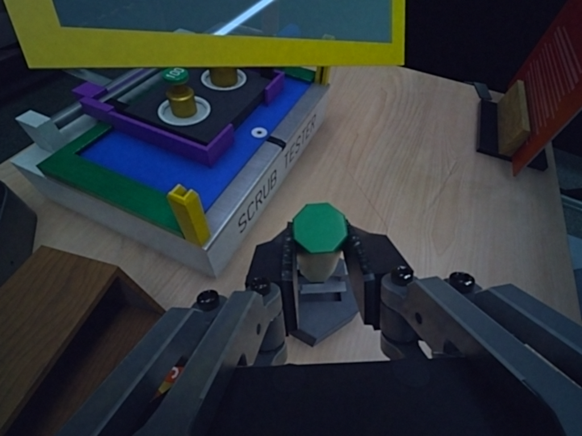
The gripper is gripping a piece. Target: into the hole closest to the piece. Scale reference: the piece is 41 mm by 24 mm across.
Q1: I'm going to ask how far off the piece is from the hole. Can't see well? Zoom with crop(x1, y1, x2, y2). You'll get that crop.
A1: crop(180, 60, 480, 360)
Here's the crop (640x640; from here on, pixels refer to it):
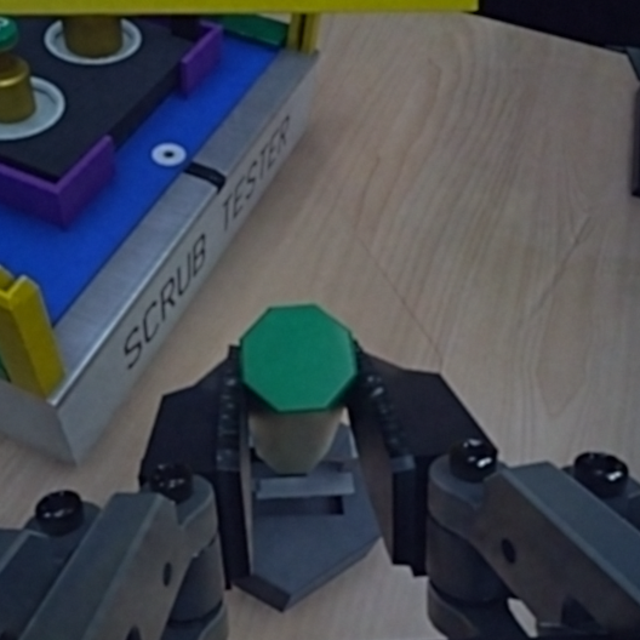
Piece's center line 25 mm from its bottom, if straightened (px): (301, 429)
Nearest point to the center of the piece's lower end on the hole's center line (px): (288, 461)
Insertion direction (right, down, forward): [-0.06, 0.59, 0.81]

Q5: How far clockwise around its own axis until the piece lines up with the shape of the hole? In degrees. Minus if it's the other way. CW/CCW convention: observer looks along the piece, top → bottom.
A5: +1

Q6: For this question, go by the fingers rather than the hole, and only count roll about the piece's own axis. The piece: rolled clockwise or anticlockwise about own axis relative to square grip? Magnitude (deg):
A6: 1° clockwise
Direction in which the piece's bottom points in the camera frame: [0.07, 0.36, 0.93]
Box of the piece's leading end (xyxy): [231, 425, 354, 501]
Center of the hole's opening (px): (282, 481)
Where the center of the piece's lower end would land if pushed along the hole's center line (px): (285, 482)
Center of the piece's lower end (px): (291, 462)

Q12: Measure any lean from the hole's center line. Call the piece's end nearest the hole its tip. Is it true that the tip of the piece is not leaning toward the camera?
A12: Yes

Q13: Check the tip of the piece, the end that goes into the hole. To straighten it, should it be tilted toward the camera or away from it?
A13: Toward the camera
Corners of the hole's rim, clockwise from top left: (224, 449), (335, 449), (344, 515), (226, 516)
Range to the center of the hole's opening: 23.4 cm
